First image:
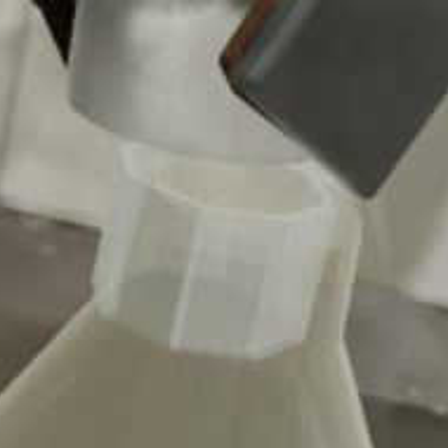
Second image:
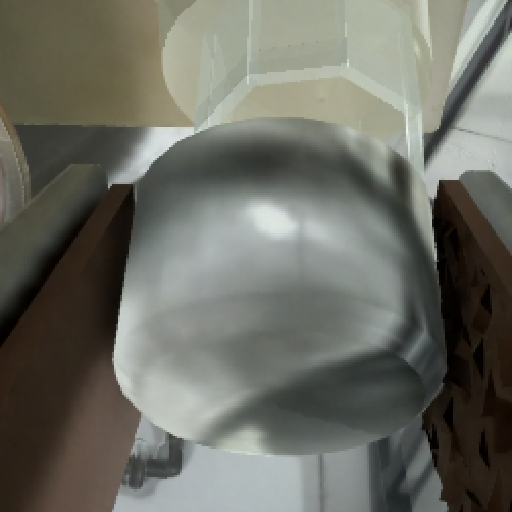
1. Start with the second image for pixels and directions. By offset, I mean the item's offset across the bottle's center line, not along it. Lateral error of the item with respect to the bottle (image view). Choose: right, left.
Left
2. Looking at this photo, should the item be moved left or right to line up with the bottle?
It should be moved right.
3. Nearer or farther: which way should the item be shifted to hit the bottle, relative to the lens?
Nearer
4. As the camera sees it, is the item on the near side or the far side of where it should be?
the far side
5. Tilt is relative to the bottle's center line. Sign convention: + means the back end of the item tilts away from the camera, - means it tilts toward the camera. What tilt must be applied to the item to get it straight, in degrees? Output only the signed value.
-3
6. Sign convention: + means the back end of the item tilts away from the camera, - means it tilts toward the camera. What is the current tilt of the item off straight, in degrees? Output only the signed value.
+3
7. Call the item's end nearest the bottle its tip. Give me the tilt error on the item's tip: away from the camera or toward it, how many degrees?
Toward the camera, 3°
